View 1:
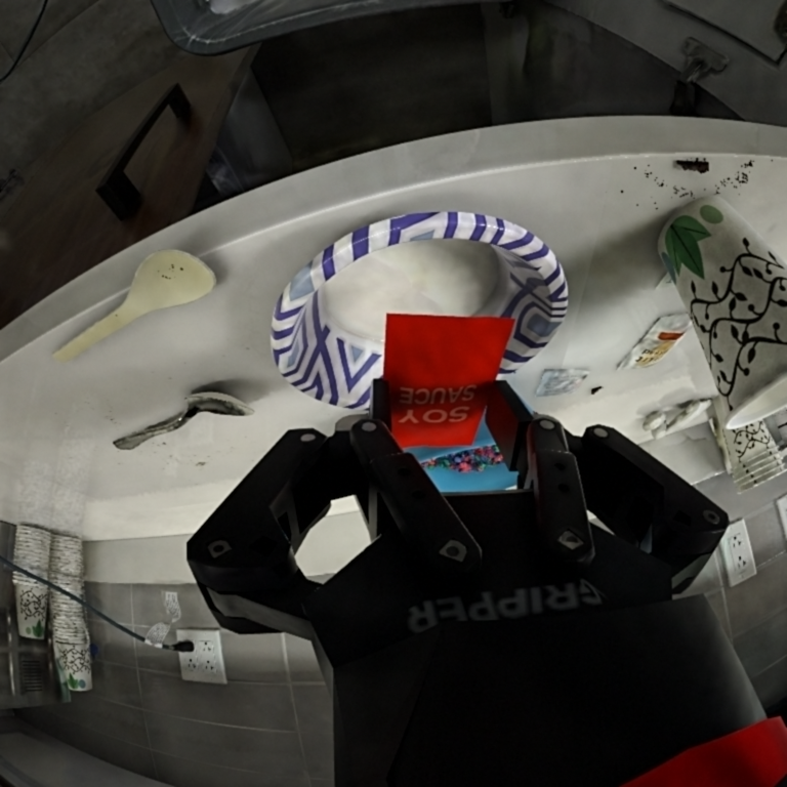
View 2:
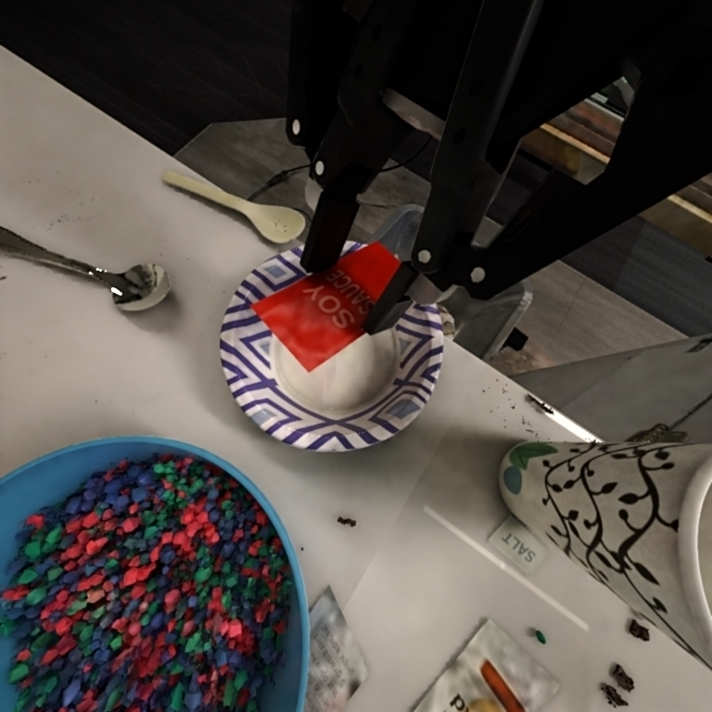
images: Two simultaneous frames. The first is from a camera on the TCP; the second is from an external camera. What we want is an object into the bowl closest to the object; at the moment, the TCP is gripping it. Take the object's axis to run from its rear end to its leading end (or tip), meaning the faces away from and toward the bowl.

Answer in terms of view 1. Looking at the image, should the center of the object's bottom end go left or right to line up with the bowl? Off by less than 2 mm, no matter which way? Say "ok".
ok

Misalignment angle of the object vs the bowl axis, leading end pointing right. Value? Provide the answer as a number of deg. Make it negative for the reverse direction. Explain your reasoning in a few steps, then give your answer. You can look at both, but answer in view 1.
Leading end at (437, 392)
10 mm back along its center line: (440, 411)
If it were straight, that would be at (442, 413)
The difference has a component of 1.6 px left
At about 2.43 px/mm, that's 1.6 / 2.43 = 0.7 mm
Its rear end leans asin(0.7 / 10) = 4° that way, so its leading end points right
So: 4

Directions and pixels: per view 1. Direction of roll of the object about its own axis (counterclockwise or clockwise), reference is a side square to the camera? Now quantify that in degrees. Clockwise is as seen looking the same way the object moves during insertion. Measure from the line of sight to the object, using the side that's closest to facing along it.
clockwise, 13°

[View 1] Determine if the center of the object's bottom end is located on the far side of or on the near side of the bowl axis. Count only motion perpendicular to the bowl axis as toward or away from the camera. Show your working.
View 1: leading end at (437, 392), bowl at (426, 341)
View 2: leading end at (346, 298), bowl at (335, 335)
Let g be the gap along the axis, d the offset away from view 1's camera, and s the offset to the right in view 1
s ≈ -0.2 mm
In view 1 it looks 22.0 mm out along the axis: 0.83 g + 0.55 d = 22.0
In view 2 it looks 19.0 mm out along the axis: 0.31 g - 0.7 d - 0.64 s = 19.0
Solving: g = 34.3 mm, d = -11.8 mm
So: near side

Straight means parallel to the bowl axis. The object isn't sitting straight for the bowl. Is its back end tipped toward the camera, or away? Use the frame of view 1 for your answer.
Toward

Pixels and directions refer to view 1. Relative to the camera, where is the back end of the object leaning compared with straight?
Toward the camera
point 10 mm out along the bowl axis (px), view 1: (430, 358)
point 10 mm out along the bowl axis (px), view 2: (335, 330)
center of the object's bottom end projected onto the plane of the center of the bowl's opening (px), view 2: (346, 321)
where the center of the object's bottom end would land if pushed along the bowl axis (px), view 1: (422, 328)
